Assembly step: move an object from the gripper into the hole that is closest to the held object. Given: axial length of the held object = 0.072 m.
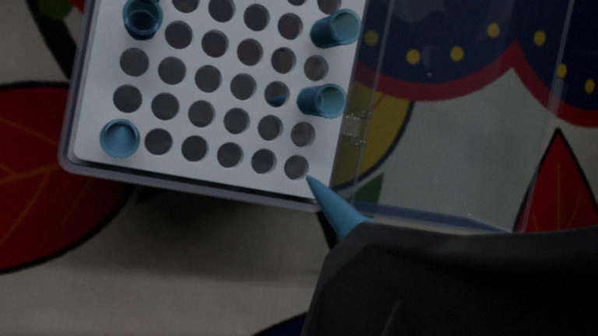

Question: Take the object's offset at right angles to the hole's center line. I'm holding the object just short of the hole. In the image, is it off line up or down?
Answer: down
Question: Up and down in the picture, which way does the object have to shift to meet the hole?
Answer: Up
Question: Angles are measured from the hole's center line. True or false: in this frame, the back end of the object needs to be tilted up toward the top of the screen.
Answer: True
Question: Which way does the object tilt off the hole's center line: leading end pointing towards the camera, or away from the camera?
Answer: away
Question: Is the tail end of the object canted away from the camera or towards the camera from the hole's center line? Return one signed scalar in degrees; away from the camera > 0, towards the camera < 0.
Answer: -3
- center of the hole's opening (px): (296, 168)
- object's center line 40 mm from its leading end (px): (344, 218)
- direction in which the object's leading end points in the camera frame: [-0.18, -0.21, 0.96]
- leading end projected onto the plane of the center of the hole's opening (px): (295, 173)
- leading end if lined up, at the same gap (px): (308, 172)
